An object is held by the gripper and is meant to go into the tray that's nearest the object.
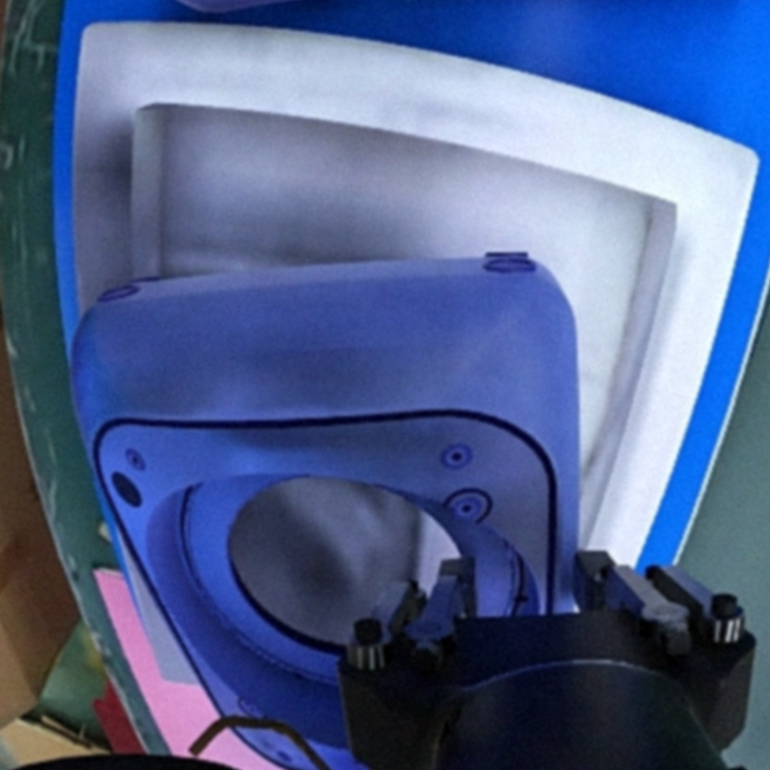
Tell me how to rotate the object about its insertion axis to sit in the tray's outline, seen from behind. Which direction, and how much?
Clockwise, 11 degrees
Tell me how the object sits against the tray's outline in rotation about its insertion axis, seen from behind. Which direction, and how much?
Counterclockwise, 11 degrees
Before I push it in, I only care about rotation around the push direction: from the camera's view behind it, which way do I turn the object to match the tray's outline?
Clockwise
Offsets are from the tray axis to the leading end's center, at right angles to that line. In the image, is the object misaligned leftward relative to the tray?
Yes
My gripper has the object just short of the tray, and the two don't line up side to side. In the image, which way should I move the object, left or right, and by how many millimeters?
Right, 2.0 mm
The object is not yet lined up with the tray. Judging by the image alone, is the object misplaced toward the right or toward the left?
Toward the left
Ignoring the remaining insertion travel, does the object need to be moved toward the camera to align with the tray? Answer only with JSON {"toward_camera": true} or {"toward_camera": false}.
{"toward_camera": true}
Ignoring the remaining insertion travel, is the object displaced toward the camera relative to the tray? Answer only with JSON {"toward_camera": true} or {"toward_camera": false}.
{"toward_camera": false}
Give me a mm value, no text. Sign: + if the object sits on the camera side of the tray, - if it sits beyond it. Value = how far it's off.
-20.7
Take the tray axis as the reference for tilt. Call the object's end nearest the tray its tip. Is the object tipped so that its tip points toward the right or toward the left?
Its tip points toward the right.
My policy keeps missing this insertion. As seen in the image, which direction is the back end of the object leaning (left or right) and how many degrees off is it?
Left, 3 degrees
